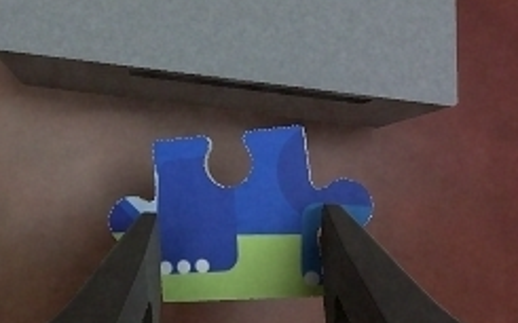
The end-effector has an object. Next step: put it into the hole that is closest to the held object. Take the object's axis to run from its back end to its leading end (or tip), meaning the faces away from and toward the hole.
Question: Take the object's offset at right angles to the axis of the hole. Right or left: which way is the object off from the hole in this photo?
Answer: It's off to the left.
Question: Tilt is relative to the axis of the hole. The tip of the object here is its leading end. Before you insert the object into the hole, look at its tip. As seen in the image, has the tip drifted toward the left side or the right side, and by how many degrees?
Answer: The left side, 10 degrees
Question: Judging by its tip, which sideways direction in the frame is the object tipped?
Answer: Left
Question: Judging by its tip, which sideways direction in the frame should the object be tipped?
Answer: Right
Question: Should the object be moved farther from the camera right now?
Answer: Yes
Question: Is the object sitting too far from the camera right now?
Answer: No
